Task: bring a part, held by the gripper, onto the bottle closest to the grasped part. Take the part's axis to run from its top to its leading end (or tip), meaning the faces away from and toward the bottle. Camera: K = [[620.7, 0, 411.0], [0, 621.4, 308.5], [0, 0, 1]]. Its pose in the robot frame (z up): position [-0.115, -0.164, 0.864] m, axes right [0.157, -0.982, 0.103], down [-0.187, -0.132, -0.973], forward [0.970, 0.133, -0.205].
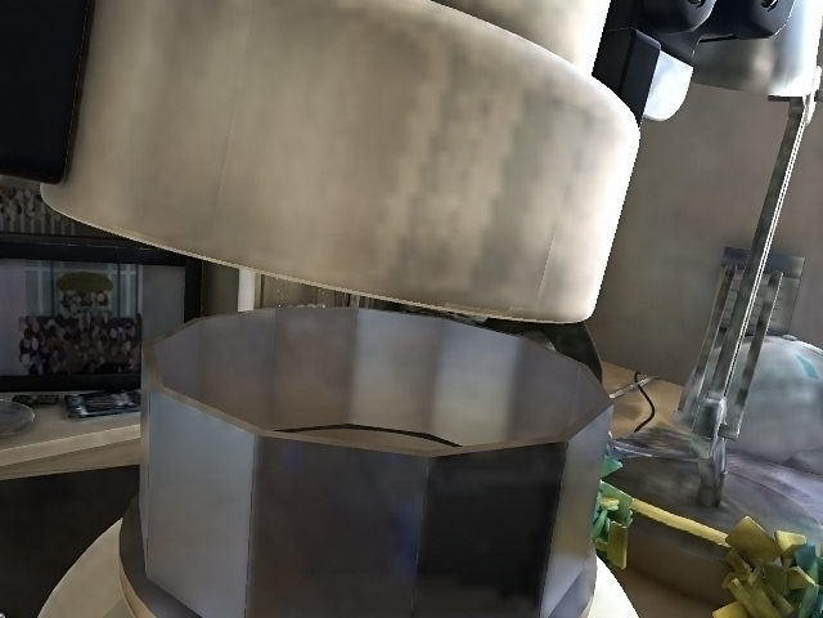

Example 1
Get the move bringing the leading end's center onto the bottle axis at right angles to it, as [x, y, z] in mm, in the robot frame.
[1.1, -7.7, 0.0]
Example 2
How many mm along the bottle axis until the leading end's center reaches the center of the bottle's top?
14 mm
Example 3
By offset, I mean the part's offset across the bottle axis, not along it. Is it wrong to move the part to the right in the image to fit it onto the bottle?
No
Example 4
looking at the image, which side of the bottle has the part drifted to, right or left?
left
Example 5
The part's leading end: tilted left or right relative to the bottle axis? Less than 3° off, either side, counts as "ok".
Left
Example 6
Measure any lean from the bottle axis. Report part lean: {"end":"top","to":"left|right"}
{"end":"top","to":"right"}
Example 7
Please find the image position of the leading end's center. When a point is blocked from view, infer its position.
(333,255)
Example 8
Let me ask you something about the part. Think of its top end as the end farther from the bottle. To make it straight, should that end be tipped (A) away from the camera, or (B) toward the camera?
B
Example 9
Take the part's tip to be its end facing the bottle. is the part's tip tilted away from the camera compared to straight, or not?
no
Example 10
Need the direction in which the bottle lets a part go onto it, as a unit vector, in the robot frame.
[0.00, 0.00, -1.00]
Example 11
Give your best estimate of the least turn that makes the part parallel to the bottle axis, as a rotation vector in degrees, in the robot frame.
[-6, -5, 0]
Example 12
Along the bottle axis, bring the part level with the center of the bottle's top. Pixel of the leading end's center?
(326,350)
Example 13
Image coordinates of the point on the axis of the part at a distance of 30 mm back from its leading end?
(380,31)
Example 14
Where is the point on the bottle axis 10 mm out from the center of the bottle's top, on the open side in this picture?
(387,287)
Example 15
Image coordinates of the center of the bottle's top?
(380,356)
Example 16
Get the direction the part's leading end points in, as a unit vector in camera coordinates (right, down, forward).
[-0.22, 0.96, 0.14]
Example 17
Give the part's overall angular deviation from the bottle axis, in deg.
8°
